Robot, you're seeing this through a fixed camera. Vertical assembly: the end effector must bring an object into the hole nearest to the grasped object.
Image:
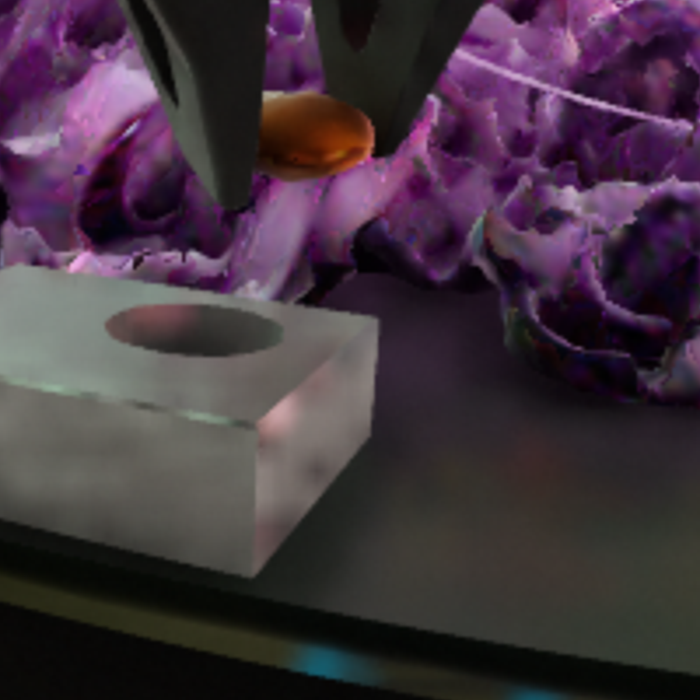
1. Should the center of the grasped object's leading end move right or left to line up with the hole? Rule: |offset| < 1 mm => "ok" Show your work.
Bottom at (290, 181), hole at (193, 327)
Gap along the axis ≈ 16.9 mm
Pushed straight in, it lands at (282, 301)
Its miss has a component of 86.8 px right
Scale that way ≈ 7.52 px/mm
Offset = 86.8 / 7.52 = 11.5 mm
Answer: Left
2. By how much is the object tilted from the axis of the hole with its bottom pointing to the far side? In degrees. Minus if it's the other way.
2
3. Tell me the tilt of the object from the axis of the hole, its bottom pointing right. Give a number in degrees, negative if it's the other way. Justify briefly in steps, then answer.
Bottom at (290, 181)
10 mm back along its center line: (294, 108)
If it were straight, that would be at (296, 108)
The difference has a component of 1.8 px left
At about 7.47 px/mm, that's 1.8 / 7.47 = 0.2 mm
Its upper end leans asin(0.2 / 10) = 1° that way, so its bottom points right
Answer: 1
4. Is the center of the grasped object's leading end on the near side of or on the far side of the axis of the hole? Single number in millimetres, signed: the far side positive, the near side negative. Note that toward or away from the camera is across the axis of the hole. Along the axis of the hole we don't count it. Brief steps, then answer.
Bottom at (290, 181), hole at (193, 327)
Gap along the axis ≈ 16.9 mm
Pushed straight in, it lands at (282, 301)
Its miss has a component of 30.0 px to the far side
Scale that way ≈ 2.07 px/mm
Offset = 30.0 / 2.07 = 14.5 mm
Answer: 14.5
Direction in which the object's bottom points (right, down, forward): [-0.09, 0.93, 0.35]
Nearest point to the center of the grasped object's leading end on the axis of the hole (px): (199, 195)
